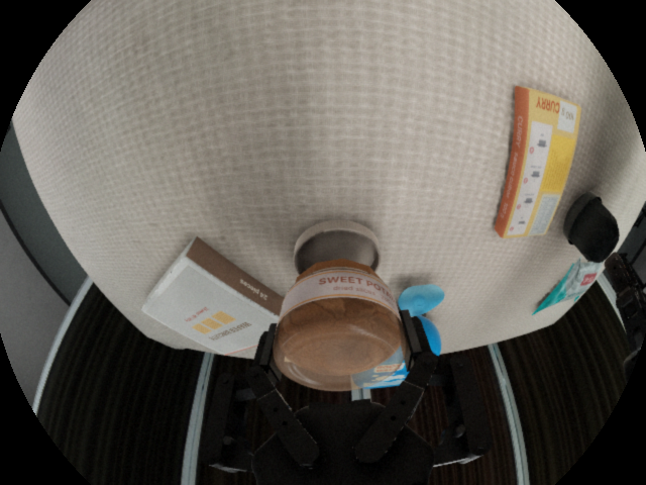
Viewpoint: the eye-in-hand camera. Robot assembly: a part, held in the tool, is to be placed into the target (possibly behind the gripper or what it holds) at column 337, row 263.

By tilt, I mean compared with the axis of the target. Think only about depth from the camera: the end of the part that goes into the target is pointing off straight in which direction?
Away from the camera
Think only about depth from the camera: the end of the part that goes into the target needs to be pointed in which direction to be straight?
Toward the camera
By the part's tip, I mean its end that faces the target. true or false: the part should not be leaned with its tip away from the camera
true
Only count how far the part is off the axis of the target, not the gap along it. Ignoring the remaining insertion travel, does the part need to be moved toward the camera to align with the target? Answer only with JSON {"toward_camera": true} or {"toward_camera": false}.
{"toward_camera": false}
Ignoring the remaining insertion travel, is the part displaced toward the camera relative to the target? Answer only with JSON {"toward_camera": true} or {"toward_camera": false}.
{"toward_camera": true}
